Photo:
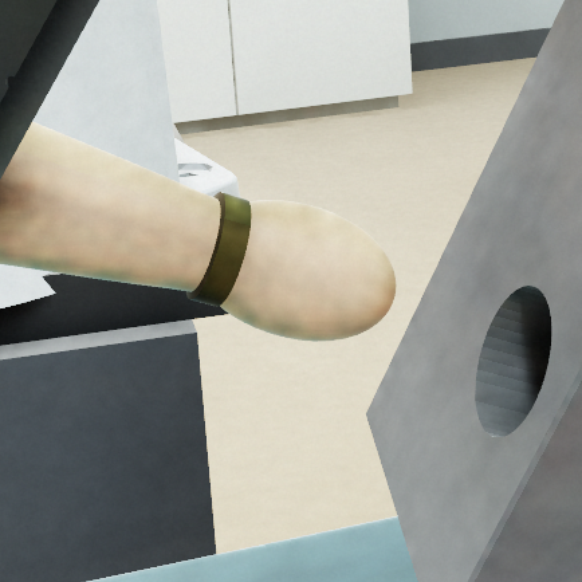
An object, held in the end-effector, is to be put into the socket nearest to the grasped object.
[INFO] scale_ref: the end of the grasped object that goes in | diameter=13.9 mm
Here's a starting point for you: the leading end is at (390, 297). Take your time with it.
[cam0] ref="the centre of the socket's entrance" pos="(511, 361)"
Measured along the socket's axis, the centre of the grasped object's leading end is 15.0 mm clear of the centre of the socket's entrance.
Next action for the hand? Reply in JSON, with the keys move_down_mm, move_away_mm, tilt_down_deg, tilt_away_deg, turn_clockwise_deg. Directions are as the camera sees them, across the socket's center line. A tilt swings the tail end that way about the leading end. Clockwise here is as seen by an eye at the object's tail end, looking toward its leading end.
{"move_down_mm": 3.1, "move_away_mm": -1.0, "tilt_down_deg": 0, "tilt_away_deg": -1, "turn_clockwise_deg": 0}
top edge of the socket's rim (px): (531, 285)
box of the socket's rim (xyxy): [475, 286, 551, 437]
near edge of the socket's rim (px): (546, 371)
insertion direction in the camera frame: [0.90, 0.28, 0.33]
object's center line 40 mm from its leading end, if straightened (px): (18, 193)
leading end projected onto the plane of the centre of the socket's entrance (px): (515, 331)
